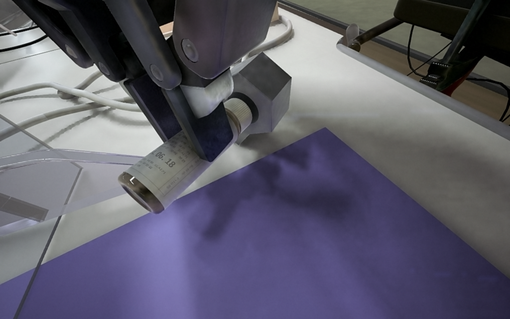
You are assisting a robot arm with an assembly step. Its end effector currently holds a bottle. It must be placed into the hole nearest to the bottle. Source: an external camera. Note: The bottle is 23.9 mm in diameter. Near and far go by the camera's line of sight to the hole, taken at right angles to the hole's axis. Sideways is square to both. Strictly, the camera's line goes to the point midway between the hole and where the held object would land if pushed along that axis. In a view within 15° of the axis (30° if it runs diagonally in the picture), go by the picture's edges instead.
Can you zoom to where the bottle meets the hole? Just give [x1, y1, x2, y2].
[110, 70, 290, 250]
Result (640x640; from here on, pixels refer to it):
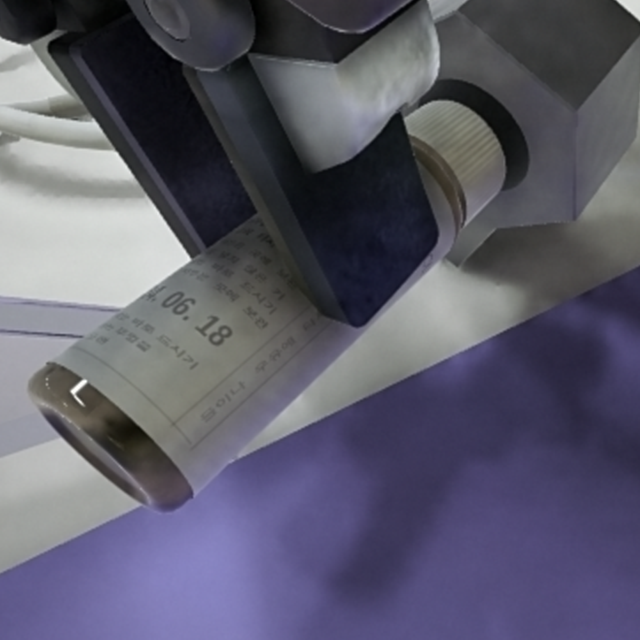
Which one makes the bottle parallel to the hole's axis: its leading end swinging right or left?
Left
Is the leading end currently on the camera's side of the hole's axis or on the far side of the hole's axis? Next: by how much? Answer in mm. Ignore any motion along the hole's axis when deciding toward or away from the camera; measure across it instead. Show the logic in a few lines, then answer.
Leading end at [460, 151], hole at [472, 138]
Gap along the axis ≈ 3.8 mm
Pushed straight in, it lands at [471, 139]
Its miss has a component of 1.8 px away from the camera
Scale that way ≈ 3.32 px/mm
Offset = 1.8 / 3.32 = 0.5 mm
Answer: Far side, 0.5 mm
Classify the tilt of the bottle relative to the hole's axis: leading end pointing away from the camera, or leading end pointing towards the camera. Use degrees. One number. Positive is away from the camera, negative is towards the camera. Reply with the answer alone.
5
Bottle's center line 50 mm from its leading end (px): [263, 315]
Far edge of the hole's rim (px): [446, 166]
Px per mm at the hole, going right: 5.4
